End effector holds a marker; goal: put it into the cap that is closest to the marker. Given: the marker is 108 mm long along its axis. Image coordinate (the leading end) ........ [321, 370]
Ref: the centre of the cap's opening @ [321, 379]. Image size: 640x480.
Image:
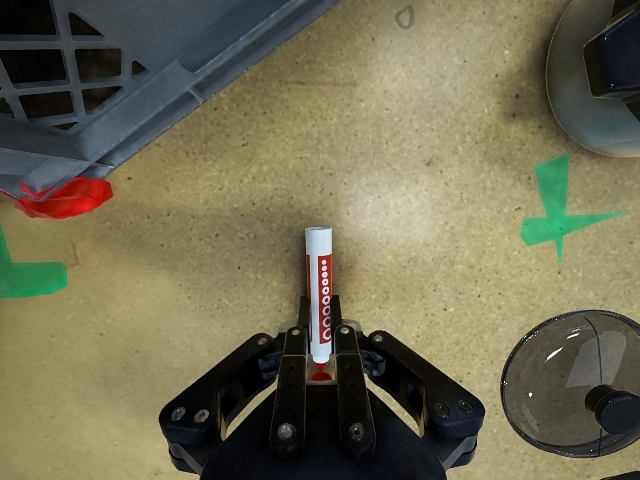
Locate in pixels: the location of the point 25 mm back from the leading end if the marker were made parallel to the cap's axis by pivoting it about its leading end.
[320, 339]

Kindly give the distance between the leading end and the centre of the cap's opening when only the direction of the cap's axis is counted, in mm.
6.1

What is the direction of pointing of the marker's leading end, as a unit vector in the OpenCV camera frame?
[0.02, 0.99, 0.16]

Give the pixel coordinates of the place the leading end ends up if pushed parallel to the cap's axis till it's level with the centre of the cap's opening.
[321, 377]

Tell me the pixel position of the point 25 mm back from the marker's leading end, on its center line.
[320, 339]

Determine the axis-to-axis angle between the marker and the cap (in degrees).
0.6
